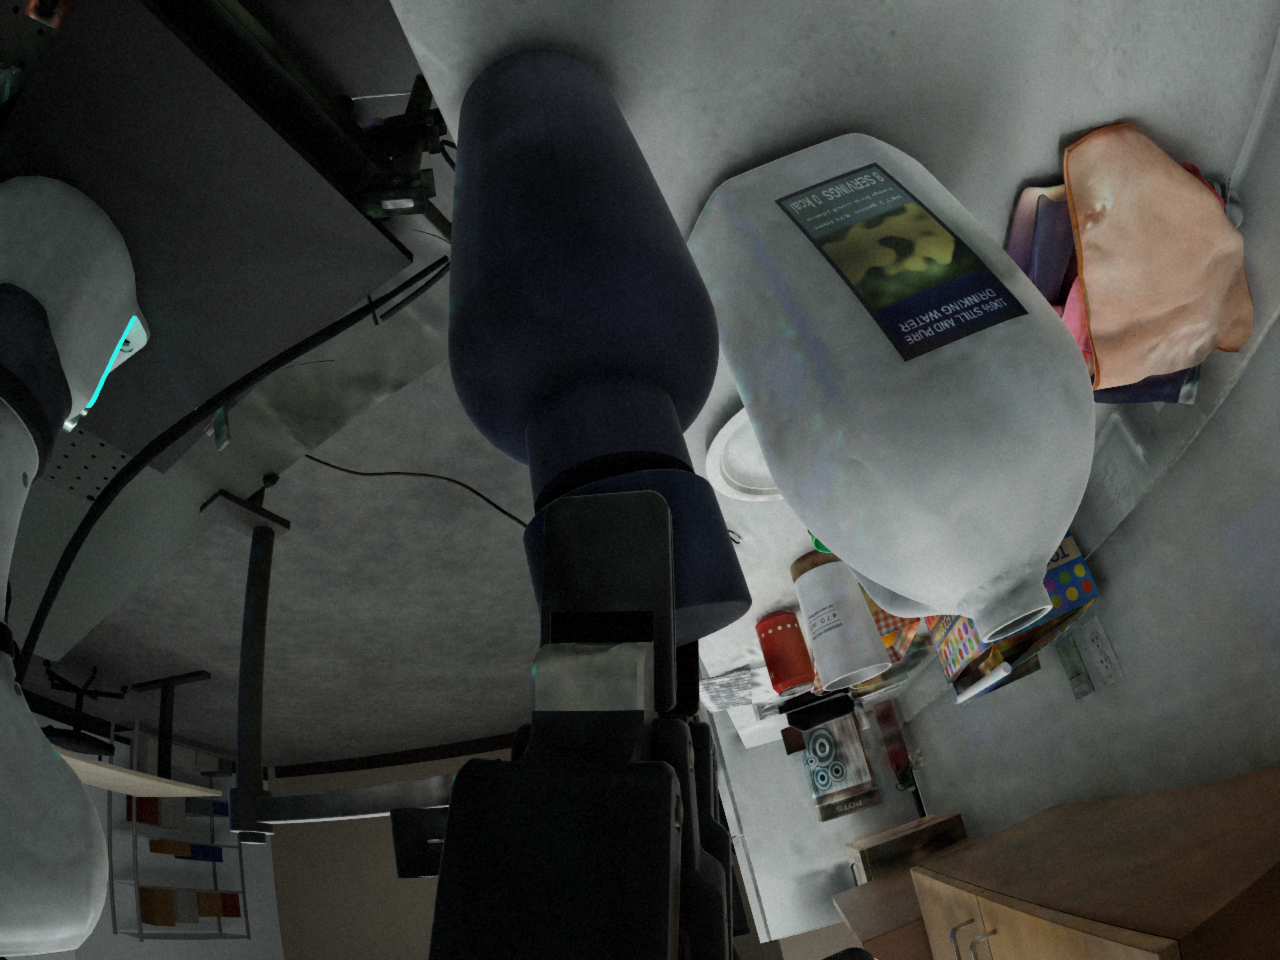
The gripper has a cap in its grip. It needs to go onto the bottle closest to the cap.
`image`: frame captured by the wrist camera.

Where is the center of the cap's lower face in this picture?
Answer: (618, 517)
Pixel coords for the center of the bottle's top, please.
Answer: (617, 501)
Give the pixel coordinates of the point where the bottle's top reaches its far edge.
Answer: (625, 539)
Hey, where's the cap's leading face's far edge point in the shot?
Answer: (625, 549)
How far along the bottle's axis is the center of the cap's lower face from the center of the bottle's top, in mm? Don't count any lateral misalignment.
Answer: 4 mm
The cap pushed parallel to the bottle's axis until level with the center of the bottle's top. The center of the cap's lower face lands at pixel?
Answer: (615, 501)
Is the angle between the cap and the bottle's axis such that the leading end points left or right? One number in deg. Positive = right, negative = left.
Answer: -3.3
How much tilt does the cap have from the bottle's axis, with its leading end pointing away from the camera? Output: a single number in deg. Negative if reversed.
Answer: -7.7
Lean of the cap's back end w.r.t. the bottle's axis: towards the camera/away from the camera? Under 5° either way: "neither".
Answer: Away
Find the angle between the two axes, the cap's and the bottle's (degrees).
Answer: 8.3
